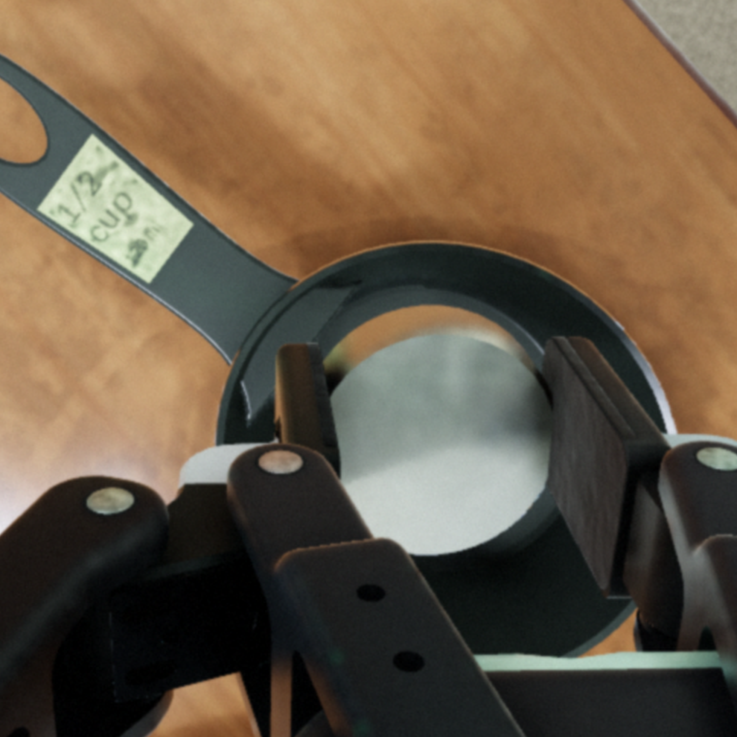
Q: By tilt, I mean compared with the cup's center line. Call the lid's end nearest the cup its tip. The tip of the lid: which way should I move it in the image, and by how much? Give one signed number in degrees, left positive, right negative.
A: -4.6°

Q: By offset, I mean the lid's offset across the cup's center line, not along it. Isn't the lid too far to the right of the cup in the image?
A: No

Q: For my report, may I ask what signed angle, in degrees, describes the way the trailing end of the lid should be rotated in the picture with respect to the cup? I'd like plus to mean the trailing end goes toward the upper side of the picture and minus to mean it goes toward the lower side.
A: +11.4°

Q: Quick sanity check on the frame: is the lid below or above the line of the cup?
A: Above
